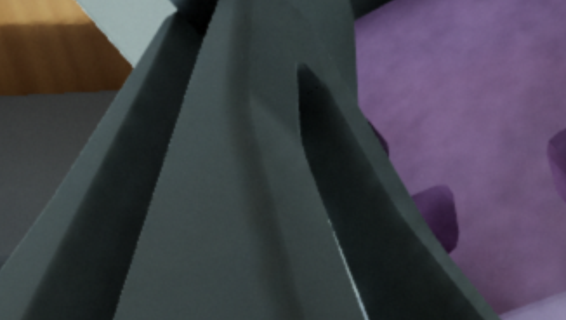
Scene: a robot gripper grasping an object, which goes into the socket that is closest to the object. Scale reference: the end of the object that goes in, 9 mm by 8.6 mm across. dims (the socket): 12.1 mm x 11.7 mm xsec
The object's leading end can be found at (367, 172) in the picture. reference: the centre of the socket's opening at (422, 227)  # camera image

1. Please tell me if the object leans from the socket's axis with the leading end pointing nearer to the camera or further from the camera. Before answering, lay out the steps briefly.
Leading end at (367, 172)
10 mm back along its center line: (327, 125)
If it were straight, that would be at (326, 133)
The difference has a component of 5.9 px further from the camera
At about 4.46 px/mm, that's 5.9 / 4.46 = 1.3 mm
Its back end leans asin(1.3 / 10) = 7° that way, so its leading end points nearer to the camera
Final answer: nearer
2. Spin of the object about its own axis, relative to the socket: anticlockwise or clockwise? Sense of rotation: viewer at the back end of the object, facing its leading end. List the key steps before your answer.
Across its leading end, its midline runs from (343, 184) to (392, 159)
Matched to the socket, that would run from (344, 183) to (392, 161)
So it's rolled about 4° anticlockwise
Final answer: anticlockwise
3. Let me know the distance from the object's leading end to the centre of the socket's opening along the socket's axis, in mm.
14.3
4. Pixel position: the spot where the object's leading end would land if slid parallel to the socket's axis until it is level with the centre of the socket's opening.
(422, 223)
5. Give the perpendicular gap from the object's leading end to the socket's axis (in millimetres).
0.5
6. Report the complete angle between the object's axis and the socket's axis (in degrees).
9
